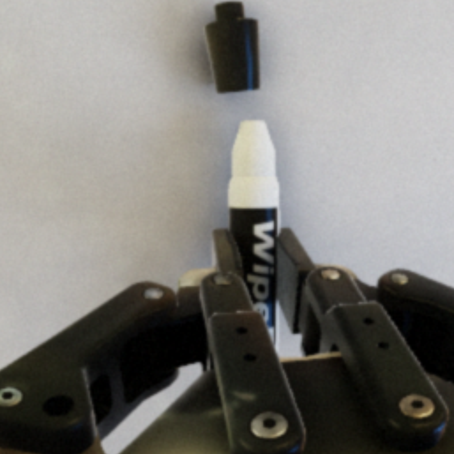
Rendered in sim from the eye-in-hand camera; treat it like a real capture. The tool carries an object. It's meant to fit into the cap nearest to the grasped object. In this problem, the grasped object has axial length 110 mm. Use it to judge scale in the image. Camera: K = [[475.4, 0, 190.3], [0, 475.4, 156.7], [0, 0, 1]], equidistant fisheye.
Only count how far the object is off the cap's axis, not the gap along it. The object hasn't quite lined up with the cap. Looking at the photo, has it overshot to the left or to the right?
It has overshot to the right.
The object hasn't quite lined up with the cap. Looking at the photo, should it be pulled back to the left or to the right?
It should be pulled back to the left.
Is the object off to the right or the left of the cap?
It's off to the right.
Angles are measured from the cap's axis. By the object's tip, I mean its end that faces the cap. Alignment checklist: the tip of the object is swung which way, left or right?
right
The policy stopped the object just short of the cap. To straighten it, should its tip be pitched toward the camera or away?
Its tip should be pitched toward the camera.
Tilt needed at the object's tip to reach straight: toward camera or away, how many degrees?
Toward, 10°
